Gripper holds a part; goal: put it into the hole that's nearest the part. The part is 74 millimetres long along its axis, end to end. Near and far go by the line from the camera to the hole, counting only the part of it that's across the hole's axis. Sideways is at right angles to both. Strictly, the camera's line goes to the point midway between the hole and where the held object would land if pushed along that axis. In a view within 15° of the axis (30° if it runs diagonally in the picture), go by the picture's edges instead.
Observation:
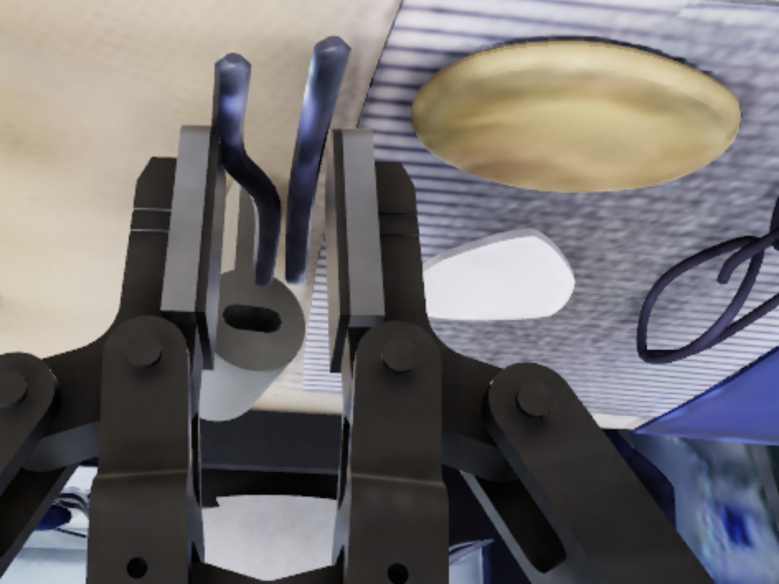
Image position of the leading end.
(278, 281)
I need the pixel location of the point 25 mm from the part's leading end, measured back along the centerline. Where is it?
(285, 221)
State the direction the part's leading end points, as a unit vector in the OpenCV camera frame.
[-0.04, 0.48, 0.88]
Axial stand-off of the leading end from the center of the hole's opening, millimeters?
13.4 mm
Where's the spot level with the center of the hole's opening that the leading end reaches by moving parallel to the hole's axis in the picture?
(260, 307)
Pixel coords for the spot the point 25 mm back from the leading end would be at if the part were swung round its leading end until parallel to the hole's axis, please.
(318, 224)
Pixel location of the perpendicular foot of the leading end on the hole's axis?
(270, 293)
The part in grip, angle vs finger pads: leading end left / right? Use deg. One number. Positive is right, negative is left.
-2
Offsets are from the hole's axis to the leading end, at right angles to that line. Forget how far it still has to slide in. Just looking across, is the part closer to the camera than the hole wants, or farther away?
farther away
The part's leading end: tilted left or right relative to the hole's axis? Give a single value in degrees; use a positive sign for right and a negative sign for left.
+13
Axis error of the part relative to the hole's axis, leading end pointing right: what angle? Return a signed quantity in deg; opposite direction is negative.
+13
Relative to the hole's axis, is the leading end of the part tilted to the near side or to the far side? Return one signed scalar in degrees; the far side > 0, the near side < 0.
+8
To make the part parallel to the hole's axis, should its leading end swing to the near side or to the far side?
near side
